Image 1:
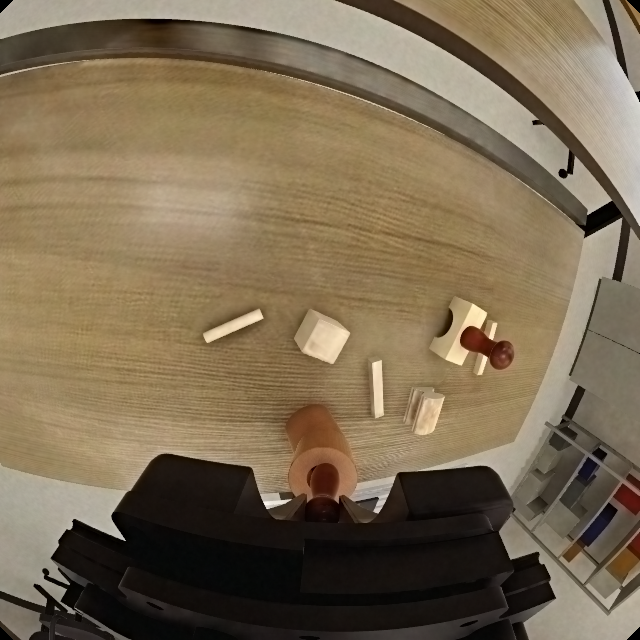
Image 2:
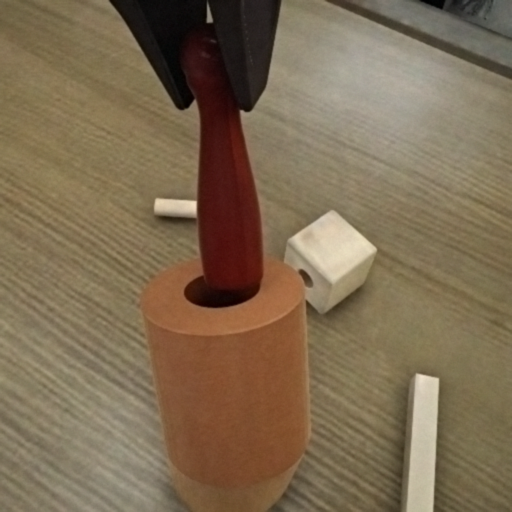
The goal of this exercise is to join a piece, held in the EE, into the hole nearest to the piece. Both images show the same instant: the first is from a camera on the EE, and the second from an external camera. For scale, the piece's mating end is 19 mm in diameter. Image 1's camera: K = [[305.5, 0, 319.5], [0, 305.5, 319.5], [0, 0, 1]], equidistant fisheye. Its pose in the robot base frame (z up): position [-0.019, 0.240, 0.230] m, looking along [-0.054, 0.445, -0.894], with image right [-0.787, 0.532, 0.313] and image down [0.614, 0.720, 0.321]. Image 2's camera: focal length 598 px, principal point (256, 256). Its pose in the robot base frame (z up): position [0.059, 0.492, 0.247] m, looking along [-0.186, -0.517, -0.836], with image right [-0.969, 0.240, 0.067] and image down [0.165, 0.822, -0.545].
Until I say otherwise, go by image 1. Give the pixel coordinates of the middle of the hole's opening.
(322, 479)
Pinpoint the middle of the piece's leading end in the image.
(325, 474)
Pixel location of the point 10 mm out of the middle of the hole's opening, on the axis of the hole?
(322, 484)
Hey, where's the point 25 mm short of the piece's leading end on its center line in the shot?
(324, 487)
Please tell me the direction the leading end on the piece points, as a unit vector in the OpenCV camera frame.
[0.04, 0.17, 0.98]
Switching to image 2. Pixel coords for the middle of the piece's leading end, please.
(234, 278)
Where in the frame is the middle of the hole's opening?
(222, 288)
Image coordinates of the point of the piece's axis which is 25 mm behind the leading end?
(227, 198)
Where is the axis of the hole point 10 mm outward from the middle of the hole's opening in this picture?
(218, 257)
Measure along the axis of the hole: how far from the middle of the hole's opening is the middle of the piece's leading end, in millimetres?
1.3 mm
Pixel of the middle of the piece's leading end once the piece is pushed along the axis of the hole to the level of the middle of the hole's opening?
(234, 282)
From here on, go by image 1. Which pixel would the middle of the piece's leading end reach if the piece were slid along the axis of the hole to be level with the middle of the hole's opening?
(325, 473)
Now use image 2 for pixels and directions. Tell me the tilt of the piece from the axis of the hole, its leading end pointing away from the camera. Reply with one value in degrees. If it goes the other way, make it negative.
-3.2
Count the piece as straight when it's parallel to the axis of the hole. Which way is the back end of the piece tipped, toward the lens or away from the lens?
Away from the lens
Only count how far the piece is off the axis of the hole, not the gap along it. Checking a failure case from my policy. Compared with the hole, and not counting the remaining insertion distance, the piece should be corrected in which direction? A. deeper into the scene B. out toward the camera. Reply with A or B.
B
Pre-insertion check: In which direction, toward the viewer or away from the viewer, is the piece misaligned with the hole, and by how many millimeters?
Away from the viewer, 2.8 mm
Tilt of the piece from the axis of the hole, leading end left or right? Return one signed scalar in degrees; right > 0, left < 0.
-0.7
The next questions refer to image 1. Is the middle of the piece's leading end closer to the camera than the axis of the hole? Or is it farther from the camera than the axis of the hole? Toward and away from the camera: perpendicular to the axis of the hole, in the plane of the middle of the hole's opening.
Closer
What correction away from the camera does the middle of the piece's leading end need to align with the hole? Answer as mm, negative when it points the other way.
4.4
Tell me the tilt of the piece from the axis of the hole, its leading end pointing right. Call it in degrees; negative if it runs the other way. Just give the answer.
1.0
